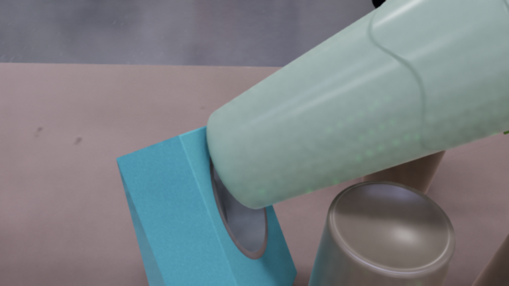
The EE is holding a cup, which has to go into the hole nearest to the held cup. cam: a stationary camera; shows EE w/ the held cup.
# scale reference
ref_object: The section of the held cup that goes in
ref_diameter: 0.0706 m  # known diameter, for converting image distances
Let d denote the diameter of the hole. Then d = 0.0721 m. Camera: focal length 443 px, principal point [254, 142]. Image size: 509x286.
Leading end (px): [237, 159]
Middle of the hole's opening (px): [241, 195]
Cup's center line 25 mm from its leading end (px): [271, 143]
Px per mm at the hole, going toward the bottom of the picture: 1.6
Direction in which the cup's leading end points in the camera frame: [-0.83, 0.39, 0.40]
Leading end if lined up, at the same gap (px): [251, 192]
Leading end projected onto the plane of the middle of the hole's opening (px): [228, 162]

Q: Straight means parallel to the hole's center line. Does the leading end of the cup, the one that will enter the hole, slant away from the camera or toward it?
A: away

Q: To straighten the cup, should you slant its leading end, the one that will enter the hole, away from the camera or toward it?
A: toward

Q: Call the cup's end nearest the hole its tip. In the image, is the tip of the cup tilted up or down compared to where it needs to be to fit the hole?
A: down

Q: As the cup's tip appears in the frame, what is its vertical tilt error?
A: Tip tilted down

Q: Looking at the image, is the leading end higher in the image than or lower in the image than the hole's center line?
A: Higher

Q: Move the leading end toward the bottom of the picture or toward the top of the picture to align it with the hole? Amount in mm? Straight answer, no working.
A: 22.5 mm down
